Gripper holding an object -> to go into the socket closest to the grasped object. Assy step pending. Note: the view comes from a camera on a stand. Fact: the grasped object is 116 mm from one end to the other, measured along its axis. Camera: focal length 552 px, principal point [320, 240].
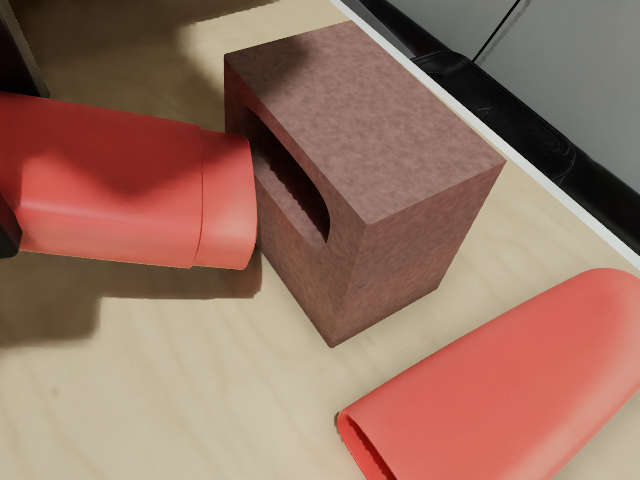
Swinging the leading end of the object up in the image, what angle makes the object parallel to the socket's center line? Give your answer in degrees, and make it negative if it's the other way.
29
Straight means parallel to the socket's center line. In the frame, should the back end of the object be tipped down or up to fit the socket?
down
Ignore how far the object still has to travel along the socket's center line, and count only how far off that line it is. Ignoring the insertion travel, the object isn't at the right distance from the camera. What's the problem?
It's too far from the camera.
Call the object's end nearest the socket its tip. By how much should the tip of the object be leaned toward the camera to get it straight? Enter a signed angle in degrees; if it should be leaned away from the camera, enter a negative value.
-5°
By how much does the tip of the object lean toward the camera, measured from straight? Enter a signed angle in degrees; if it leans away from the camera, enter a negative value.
5°
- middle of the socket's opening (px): [280, 177]
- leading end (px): [245, 200]
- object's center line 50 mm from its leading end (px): [40, 171]
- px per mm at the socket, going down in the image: 3.8
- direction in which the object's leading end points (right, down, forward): [0.93, 0.11, 0.36]
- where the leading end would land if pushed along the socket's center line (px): [274, 188]
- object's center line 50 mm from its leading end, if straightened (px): [55, 275]
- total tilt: 29°
